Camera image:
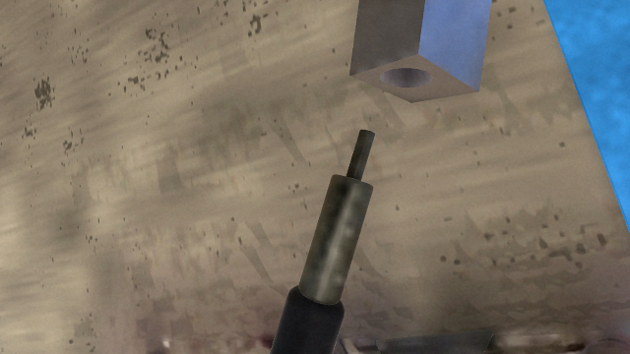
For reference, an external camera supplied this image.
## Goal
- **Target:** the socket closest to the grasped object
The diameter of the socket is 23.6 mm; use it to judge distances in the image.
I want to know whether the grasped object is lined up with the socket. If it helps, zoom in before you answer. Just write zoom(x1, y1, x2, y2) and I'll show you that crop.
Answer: zoom(200, 50, 470, 320)
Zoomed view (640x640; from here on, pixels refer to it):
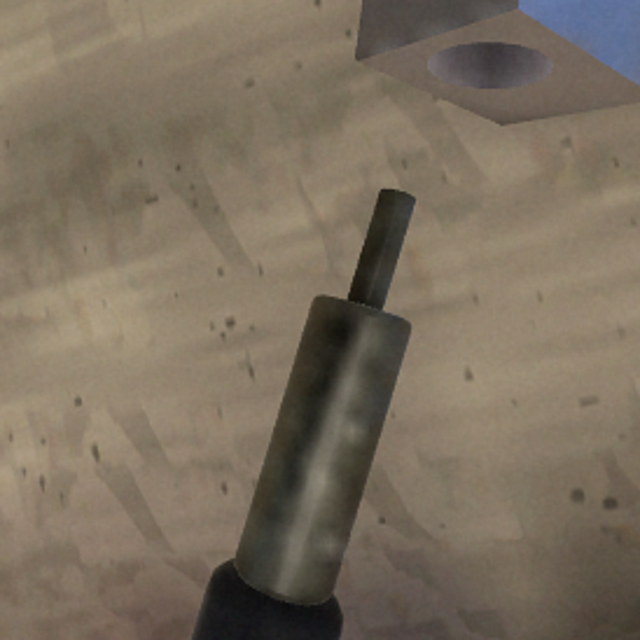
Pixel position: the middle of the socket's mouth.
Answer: [488, 67]
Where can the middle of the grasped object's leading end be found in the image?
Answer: [398, 194]
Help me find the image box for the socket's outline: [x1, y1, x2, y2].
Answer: [427, 42, 552, 88]
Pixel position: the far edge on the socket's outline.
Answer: [482, 88]
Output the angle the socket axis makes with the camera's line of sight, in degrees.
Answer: 68.9°
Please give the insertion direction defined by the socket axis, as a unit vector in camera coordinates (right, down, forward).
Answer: [0.13, -0.99, 0.00]
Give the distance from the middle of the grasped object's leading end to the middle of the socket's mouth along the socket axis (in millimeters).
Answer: 25.3 mm
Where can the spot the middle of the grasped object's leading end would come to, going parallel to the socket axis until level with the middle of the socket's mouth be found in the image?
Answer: [413, 76]
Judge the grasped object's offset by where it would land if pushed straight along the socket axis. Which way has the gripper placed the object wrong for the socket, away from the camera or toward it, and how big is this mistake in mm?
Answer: Away from the camera, 7.0 mm.
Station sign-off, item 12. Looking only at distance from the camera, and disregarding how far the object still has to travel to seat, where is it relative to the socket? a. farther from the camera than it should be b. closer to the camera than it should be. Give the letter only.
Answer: a
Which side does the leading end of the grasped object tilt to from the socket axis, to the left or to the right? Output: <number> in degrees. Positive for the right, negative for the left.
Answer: 9.0
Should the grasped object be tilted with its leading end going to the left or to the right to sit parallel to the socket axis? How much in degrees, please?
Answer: left, 9.0°
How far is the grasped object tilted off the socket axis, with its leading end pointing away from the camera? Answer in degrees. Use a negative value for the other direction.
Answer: 2.9
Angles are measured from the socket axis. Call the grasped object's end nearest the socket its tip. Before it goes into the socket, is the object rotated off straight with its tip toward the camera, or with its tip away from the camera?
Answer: It's rotated with its tip away from the camera.
